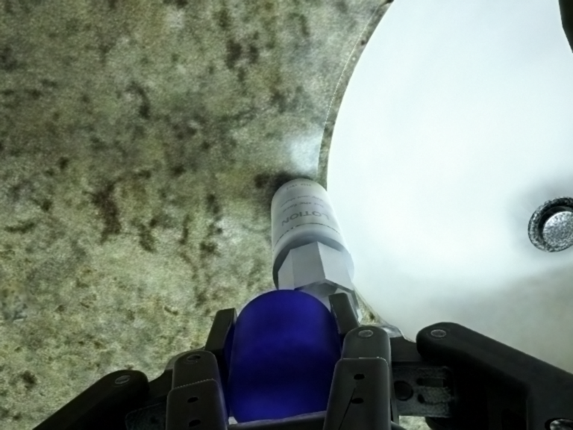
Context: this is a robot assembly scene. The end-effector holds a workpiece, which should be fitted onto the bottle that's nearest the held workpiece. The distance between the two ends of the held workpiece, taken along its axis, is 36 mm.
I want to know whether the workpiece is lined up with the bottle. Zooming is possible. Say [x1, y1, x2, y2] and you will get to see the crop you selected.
[120, 130, 420, 430]
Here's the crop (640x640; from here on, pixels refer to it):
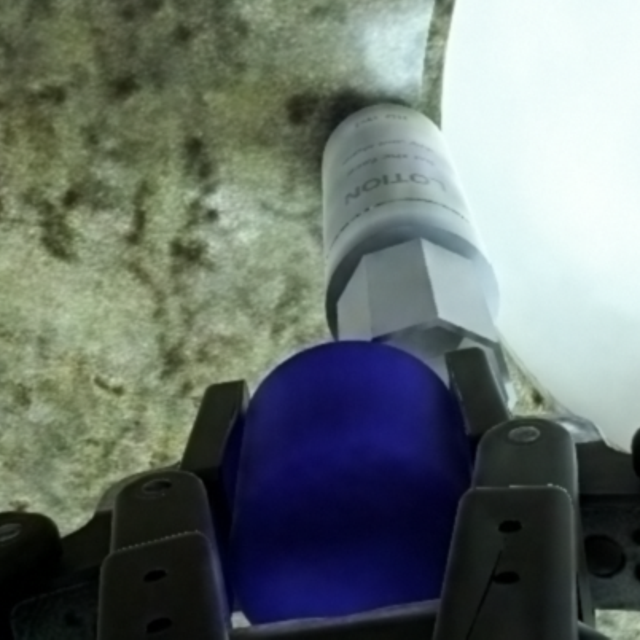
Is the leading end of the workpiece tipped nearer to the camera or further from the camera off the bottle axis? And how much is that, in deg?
further, 1.4 degrees
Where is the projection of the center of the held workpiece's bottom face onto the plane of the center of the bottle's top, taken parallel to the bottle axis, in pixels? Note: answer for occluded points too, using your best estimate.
(350, 410)
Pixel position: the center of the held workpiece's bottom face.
(352, 437)
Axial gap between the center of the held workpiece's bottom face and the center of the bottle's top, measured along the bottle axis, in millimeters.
7.7 mm
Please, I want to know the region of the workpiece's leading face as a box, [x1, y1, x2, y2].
[243, 340, 460, 527]
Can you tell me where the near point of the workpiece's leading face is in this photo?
(337, 341)
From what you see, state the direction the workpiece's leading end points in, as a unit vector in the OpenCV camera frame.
[-0.02, -0.34, 0.94]
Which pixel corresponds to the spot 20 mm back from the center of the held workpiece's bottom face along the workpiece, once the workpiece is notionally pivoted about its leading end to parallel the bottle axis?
(357, 517)
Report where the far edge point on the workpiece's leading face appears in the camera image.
(365, 526)
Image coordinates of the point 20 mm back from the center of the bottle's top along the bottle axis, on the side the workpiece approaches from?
(444, 468)
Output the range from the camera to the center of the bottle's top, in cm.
18.1 cm
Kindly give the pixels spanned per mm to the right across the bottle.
5.8
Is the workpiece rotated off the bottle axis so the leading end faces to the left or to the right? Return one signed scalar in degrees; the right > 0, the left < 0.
1.1
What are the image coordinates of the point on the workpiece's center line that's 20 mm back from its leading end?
(354, 514)
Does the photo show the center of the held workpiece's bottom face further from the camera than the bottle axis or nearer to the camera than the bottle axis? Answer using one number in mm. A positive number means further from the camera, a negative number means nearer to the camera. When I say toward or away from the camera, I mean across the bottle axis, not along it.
0.6
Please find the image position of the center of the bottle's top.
(430, 397)
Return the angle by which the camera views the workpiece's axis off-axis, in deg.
33.6 degrees
